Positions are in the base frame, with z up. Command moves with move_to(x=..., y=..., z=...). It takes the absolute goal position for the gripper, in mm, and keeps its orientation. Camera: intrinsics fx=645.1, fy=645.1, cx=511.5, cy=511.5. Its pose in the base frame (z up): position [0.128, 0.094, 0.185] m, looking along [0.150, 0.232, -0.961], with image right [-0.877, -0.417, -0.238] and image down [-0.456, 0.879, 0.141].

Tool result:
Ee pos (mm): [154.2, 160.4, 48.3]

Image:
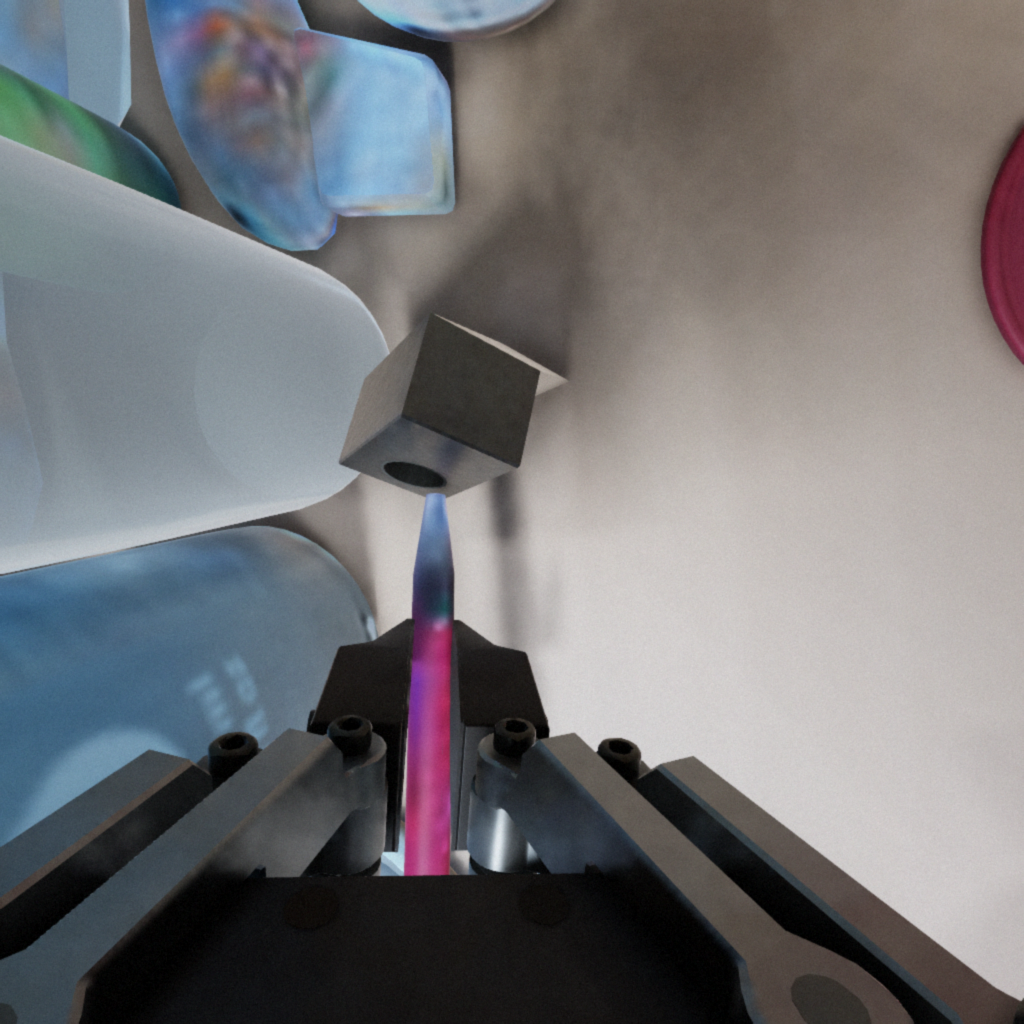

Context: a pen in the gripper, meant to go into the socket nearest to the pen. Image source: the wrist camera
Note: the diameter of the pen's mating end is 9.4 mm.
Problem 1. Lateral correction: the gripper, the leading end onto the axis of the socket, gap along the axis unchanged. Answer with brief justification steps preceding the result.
Now at [154.2, 160.4, 48.3]
Move by [6.0, 1.8, 0.7]
x: 154.2 + 6.0 = 160.2
y: 160.4 + 1.8 = 162.2
z: 48.3 + 0.7 = 49.0
=> move_to(x=160.2, y=162.2, z=49.0)
